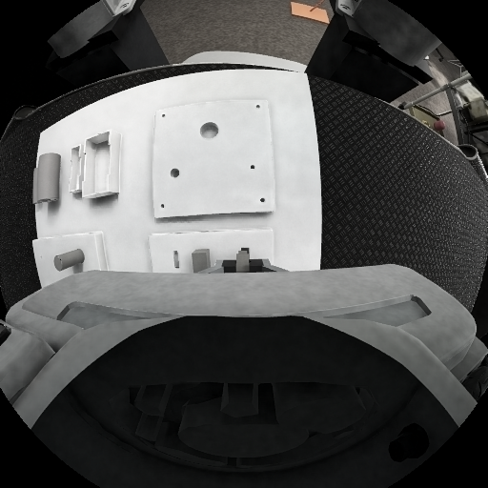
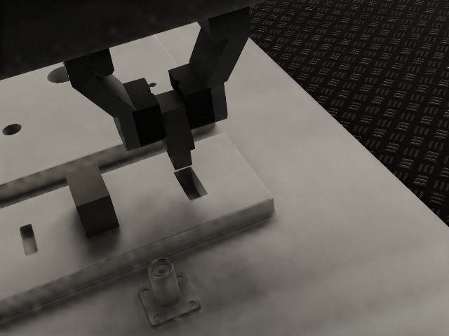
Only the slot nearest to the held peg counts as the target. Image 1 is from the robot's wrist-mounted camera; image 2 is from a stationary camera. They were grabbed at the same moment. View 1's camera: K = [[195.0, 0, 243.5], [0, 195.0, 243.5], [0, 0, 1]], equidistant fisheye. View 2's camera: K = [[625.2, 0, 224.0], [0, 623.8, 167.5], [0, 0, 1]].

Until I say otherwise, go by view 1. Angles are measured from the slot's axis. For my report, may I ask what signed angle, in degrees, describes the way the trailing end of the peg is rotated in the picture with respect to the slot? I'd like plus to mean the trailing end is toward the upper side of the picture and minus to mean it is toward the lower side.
-10°

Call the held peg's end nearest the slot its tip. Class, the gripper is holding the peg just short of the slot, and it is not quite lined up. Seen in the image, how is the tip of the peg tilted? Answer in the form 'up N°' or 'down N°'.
up 10°

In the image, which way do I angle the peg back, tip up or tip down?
Tip down

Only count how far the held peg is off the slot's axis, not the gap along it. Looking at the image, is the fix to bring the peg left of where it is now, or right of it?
The fix is to bring it right.

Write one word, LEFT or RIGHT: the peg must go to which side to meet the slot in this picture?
RIGHT

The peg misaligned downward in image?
No
